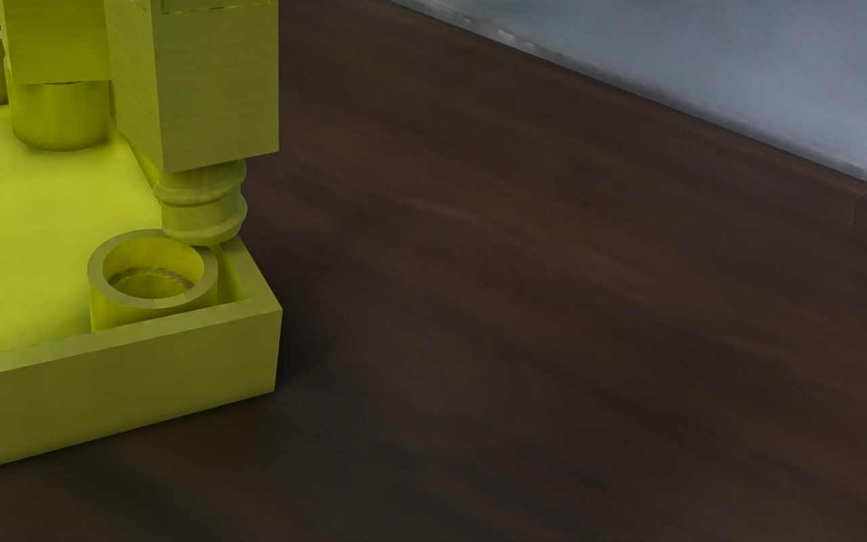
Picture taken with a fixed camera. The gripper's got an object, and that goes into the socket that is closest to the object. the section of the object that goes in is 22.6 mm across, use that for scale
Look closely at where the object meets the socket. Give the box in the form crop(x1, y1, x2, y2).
crop(0, 0, 490, 490)
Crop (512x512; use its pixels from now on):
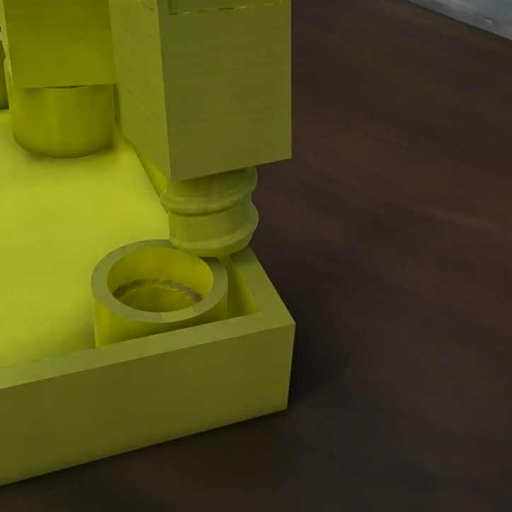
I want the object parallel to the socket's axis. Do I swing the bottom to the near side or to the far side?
Far side
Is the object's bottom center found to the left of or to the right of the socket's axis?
Right
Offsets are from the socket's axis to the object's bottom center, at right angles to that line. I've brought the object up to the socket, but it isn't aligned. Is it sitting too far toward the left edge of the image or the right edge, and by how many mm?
The right edge, 12 mm
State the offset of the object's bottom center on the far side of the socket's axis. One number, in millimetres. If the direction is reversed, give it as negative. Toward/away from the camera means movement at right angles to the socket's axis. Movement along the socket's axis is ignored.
12
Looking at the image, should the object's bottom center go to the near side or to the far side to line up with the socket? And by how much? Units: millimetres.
Near side, 12 mm
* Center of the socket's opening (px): [160, 278]
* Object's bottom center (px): [211, 237]
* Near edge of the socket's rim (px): [159, 312]
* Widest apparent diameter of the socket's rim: 106 px
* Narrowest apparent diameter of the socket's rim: 65 px
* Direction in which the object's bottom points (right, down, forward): [-0.09, 0.85, 0.53]
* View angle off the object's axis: 60.7 degrees
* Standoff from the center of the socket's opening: 4 mm
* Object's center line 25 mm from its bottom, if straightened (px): [213, 154]
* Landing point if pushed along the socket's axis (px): [210, 250]
